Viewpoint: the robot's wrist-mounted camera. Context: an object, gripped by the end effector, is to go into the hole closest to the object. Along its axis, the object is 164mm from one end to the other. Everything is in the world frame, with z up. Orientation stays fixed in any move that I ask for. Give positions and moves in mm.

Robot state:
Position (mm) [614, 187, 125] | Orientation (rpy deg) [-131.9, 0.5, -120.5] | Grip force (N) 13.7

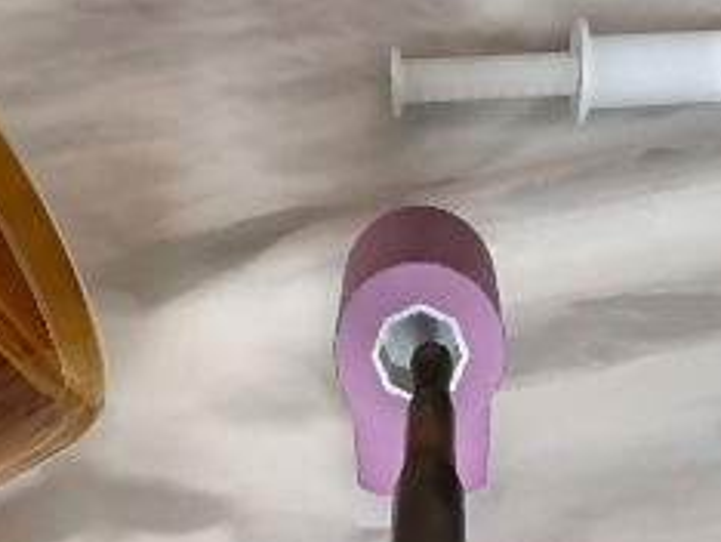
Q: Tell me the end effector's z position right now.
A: 125
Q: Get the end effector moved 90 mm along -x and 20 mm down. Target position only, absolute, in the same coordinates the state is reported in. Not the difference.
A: [524, 187, 105]
